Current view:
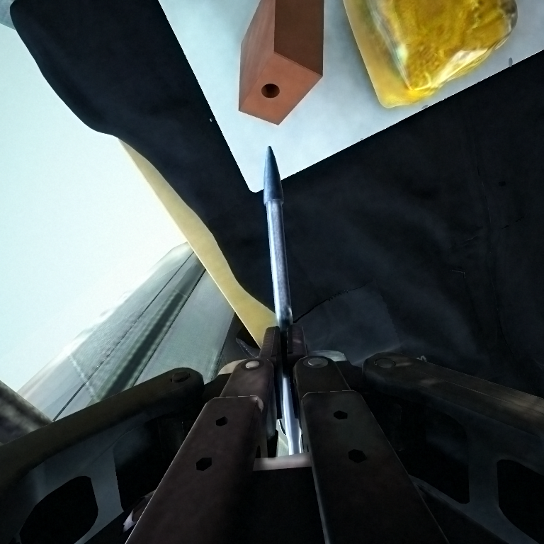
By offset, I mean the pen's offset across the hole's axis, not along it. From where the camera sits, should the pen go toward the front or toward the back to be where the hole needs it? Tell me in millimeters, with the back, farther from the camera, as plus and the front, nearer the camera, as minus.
-6 mm
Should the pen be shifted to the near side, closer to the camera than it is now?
Yes
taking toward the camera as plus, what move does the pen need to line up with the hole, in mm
+6 mm
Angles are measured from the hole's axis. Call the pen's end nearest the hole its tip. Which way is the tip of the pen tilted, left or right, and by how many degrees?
Left, 6.1 degrees
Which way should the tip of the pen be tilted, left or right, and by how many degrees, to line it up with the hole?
Right, 6.1 degrees
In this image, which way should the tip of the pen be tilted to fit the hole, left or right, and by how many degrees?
Right, 6.1 degrees
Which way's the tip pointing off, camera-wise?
Away from the camera.
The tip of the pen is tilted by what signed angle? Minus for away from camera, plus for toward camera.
-4.3°
